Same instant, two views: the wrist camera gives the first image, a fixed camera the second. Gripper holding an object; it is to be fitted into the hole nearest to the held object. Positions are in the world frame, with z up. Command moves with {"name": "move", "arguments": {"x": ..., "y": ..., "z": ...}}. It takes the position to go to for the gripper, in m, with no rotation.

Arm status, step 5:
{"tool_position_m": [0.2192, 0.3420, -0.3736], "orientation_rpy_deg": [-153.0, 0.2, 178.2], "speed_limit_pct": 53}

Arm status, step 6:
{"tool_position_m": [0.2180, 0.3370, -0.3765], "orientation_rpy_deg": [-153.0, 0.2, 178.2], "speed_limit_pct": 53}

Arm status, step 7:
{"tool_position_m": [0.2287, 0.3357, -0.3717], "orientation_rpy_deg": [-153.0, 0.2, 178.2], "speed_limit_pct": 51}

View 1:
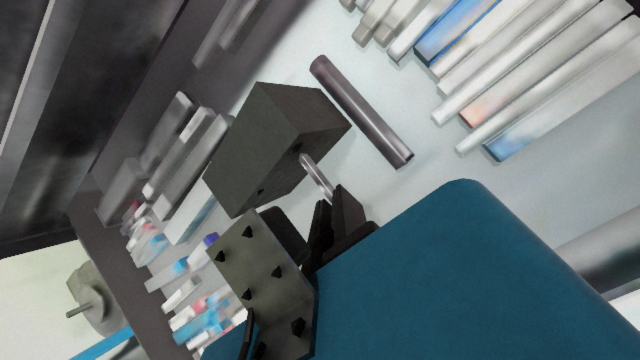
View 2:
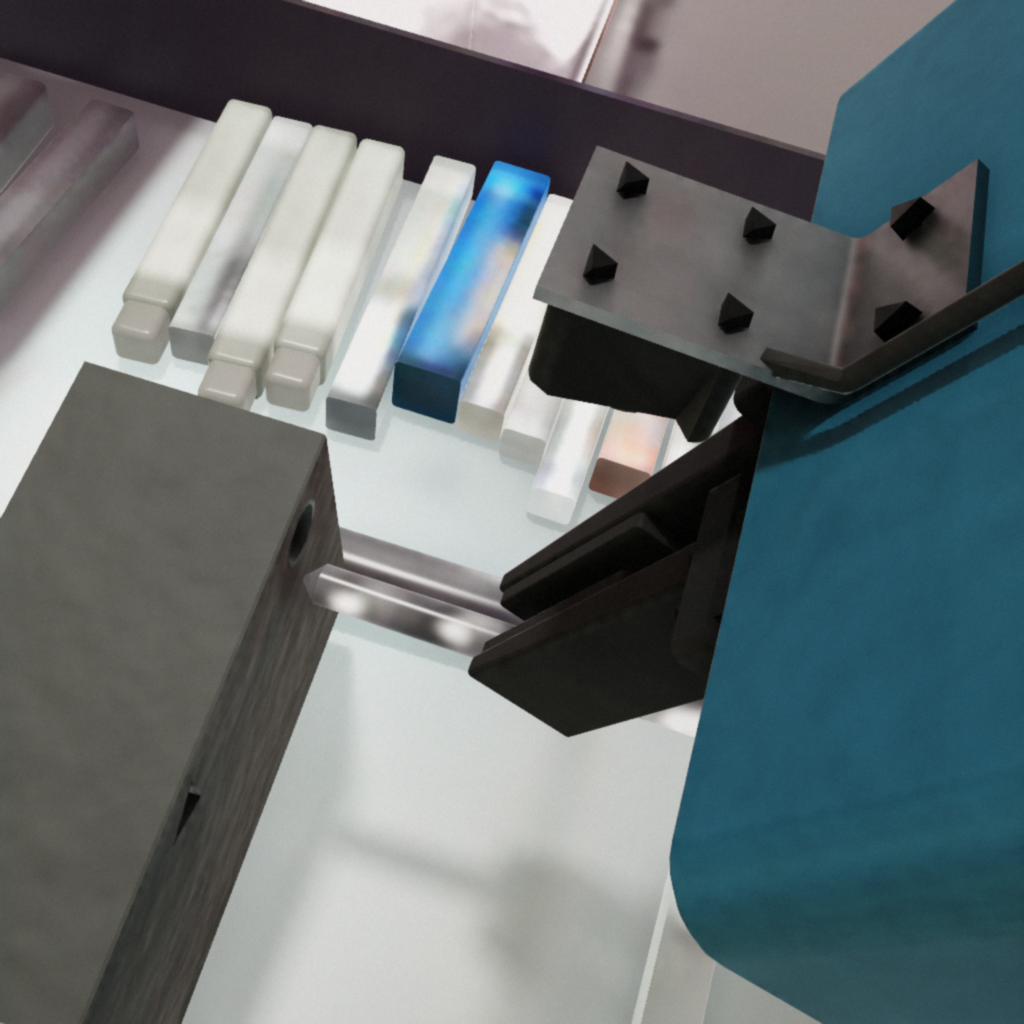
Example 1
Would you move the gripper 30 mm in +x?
{"name": "move", "arguments": {"x": 0.2587, "y": 0.3357, "z": -0.3717}}
